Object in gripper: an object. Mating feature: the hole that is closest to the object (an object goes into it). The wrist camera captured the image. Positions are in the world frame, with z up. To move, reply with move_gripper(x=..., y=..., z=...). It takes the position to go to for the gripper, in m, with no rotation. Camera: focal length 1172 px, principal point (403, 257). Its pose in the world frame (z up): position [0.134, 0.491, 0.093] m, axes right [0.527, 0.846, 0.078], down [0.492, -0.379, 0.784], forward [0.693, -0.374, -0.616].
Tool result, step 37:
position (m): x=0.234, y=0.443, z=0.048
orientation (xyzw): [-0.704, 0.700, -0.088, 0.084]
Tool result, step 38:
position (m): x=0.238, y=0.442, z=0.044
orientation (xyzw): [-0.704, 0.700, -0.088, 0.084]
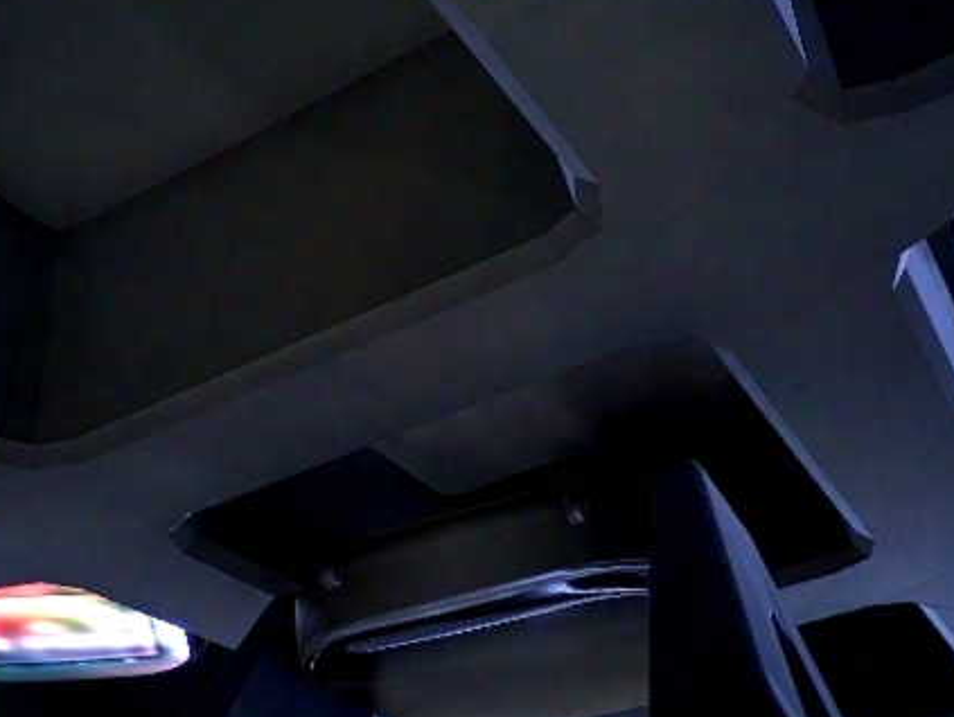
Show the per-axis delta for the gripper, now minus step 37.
x=0.004, y=-0.001, z=-0.004
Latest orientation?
[-0.704, 0.700, -0.088, 0.084]
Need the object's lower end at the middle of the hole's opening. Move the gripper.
move_gripper(x=0.243, y=0.443, z=0.041)
